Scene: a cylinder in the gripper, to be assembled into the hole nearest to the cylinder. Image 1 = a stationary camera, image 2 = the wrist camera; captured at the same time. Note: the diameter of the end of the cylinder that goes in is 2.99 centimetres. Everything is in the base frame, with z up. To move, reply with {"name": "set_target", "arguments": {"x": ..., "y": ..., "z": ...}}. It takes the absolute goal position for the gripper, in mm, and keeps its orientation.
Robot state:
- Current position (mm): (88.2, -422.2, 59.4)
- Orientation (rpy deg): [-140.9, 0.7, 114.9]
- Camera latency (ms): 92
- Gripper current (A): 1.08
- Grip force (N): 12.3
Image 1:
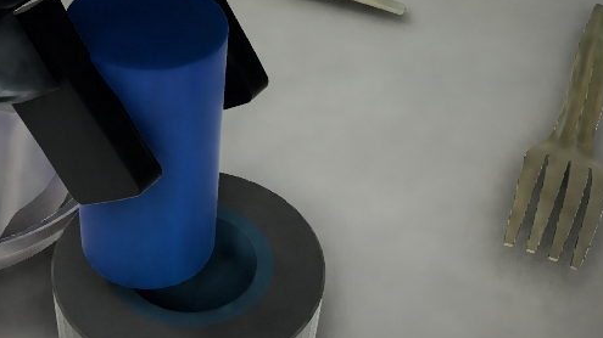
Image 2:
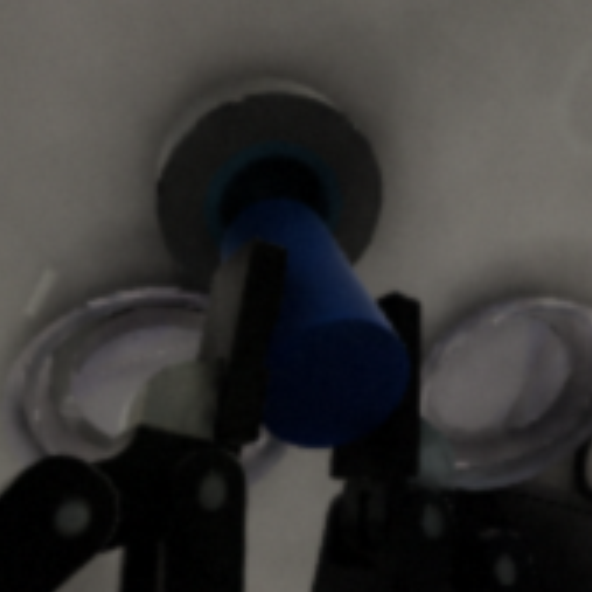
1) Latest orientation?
[-140.9, 0.7, 114.9]
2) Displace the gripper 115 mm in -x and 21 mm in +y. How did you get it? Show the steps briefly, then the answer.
Now at (88.2, -422.2, 59.4)
Move by (-115.0, 21.0, 0.0)
x: 88.2 - 115.0 = -26.8
y: -422.2 + 21.0 = -401.2
z: 59.4 + 0.0 = 59.4
=> {"name": "set_target", "arguments": {"x": -26.8, "y": -401.2, "z": 59.4}}
